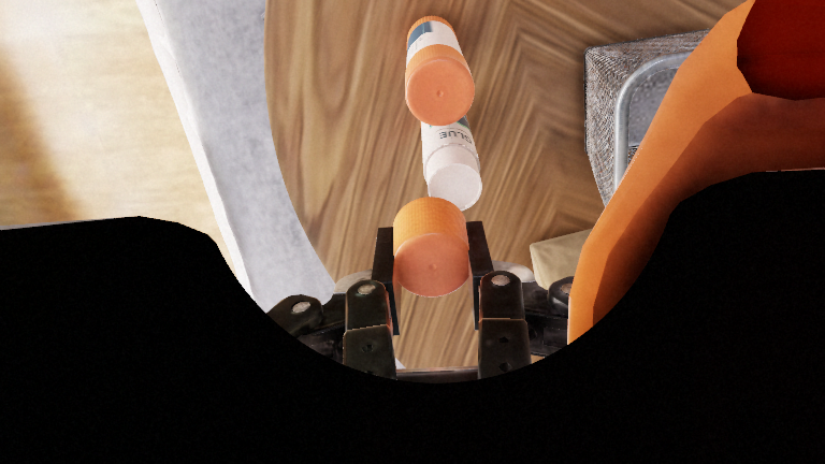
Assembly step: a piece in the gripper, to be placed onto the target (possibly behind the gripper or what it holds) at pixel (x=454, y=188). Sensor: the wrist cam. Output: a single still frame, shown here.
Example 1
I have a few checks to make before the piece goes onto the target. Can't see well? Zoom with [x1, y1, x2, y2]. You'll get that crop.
[350, 140, 530, 320]
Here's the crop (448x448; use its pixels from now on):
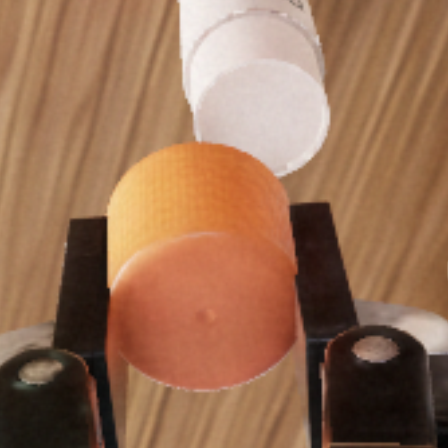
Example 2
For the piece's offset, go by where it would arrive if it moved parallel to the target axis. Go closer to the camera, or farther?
Farther.
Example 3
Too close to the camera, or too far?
Too close.
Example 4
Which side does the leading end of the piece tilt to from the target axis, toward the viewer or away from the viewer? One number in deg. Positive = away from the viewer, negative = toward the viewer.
-1
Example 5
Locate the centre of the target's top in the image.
[261, 121]
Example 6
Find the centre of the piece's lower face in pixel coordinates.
[198, 222]
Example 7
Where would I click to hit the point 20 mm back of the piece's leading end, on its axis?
[204, 297]
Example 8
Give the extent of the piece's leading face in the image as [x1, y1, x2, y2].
[106, 141, 290, 297]
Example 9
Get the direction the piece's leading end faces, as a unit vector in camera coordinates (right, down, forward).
[-0.01, -0.52, 0.85]
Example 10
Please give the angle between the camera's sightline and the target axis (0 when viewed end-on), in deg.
27°
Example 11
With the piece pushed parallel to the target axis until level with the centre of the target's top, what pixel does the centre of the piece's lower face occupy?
[191, 112]
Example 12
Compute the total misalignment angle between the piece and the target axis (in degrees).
1°
